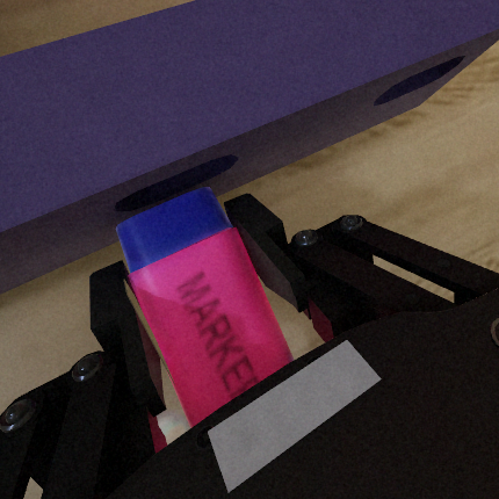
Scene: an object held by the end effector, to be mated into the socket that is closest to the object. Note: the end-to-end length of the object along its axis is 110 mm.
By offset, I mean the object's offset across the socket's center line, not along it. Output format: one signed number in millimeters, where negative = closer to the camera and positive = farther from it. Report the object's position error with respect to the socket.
6
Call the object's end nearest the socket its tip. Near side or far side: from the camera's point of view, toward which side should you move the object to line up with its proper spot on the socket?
Near side
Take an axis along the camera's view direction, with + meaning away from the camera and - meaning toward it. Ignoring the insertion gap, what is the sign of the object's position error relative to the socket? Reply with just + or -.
+
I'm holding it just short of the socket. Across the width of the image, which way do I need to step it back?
To the right.
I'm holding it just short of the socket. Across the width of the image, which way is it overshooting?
To the left.
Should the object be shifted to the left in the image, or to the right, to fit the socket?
It should be shifted to the right.
